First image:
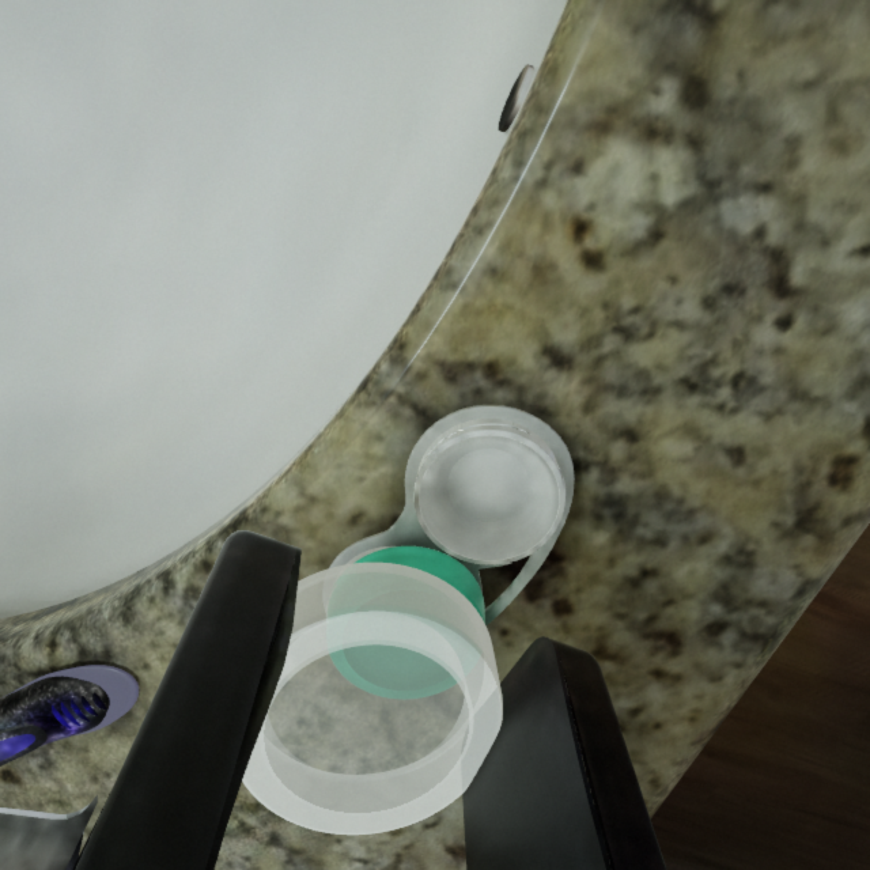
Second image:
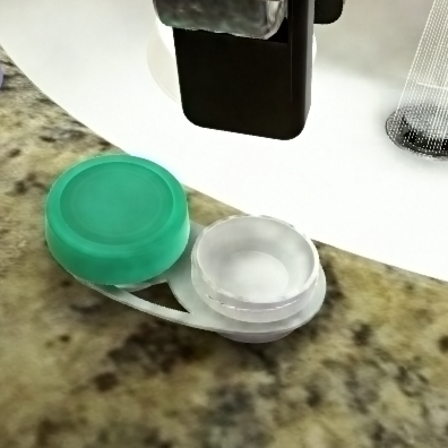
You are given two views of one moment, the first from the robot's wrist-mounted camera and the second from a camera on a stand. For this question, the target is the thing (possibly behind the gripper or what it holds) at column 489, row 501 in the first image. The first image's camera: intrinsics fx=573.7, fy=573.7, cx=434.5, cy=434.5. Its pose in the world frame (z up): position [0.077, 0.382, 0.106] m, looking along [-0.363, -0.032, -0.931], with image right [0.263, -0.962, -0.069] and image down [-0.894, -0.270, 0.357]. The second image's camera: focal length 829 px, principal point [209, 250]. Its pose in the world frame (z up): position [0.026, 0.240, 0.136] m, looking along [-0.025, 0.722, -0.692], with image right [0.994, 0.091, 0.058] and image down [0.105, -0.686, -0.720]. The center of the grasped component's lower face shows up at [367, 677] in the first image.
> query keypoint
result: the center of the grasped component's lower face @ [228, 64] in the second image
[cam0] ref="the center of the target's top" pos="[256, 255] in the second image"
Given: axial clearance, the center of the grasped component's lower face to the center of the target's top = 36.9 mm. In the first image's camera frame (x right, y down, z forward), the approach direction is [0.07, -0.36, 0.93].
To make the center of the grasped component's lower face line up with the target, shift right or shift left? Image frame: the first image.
right

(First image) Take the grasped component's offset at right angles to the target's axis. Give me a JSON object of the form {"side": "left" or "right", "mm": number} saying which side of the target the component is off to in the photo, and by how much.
{"side": "left", "mm": 14.9}

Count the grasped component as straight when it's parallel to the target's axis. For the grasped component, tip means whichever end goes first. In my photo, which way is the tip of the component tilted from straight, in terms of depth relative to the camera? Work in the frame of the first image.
Away from the camera

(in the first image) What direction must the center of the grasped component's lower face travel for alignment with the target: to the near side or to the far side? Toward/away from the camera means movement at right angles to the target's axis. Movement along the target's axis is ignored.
near side

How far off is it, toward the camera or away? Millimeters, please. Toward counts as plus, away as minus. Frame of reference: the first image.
-7.0 mm

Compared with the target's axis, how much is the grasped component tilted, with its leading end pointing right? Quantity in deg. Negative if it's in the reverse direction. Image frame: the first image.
-11

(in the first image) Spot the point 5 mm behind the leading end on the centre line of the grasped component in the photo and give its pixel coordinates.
[368, 706]

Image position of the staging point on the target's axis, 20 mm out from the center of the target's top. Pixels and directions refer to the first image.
[491, 564]

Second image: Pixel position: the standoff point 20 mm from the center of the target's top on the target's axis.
[266, 181]

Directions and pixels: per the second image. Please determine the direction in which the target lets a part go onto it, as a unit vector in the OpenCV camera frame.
[-0.06, 0.72, 0.69]

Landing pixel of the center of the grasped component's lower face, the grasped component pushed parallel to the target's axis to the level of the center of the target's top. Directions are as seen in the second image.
[216, 209]

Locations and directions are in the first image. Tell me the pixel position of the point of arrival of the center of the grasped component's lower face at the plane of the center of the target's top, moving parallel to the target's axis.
[403, 526]
